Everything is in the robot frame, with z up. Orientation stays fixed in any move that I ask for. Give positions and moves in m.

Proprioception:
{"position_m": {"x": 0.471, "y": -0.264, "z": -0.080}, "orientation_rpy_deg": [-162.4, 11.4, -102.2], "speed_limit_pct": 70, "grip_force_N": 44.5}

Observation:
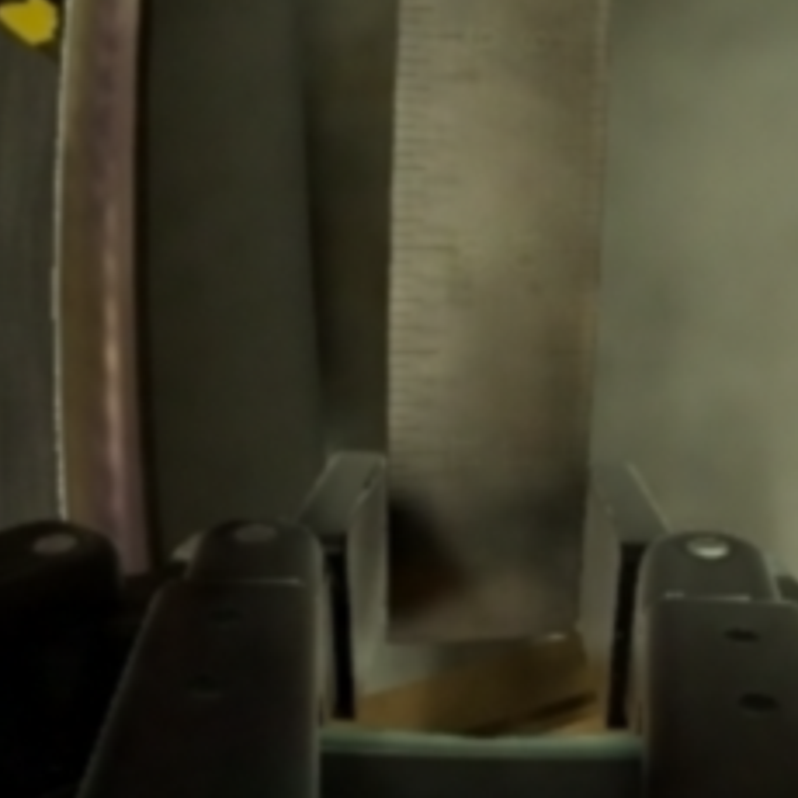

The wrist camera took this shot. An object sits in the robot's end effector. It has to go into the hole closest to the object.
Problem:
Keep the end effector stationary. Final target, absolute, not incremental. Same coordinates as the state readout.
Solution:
{"x": 0.471, "y": -0.264, "z": -0.080}
